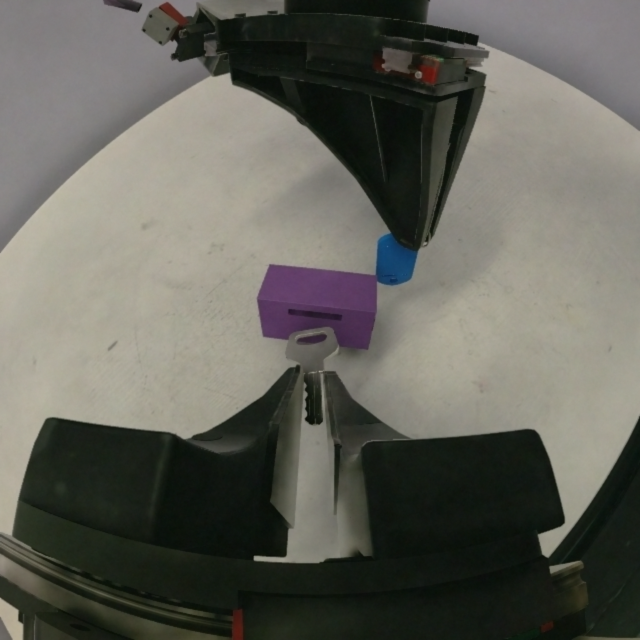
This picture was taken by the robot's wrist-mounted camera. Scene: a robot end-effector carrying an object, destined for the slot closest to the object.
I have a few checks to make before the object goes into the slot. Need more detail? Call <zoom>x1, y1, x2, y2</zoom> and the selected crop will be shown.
<zoom>220, 280, 400, 460</zoom>
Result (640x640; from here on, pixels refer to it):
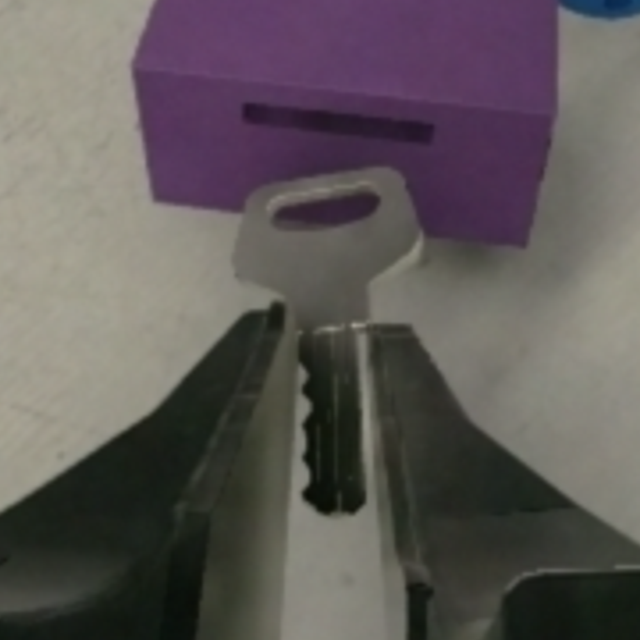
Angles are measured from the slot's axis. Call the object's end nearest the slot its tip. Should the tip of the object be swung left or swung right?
It should be swung right.
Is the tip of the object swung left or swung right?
It's swung left.
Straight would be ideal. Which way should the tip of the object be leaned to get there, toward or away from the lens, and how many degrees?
Toward the lens, 2.2°
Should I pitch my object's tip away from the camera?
No.
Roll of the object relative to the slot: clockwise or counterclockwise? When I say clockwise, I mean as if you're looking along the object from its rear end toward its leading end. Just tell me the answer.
Counterclockwise
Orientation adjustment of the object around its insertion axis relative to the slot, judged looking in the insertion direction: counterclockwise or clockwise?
clockwise
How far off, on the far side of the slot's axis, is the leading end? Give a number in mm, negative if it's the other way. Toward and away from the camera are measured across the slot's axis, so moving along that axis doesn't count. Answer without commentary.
-2.0
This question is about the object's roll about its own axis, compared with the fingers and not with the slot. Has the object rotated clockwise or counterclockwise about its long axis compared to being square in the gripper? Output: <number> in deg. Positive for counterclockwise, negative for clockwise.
9.5
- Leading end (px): x=324, y=179
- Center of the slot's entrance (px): x=337, y=123
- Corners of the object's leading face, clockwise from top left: x=250, y=185, x=397, y=163, x=399, y=172, x=254, y=194
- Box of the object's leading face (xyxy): [250, 163, 399, 194]
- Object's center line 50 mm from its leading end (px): x=332, y=514
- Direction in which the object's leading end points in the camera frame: [-0.03, -0.74, 0.68]
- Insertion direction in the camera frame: [0.13, -0.74, 0.66]
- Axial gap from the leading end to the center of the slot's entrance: 12.4 mm
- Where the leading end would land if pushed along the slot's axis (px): x=337, y=113
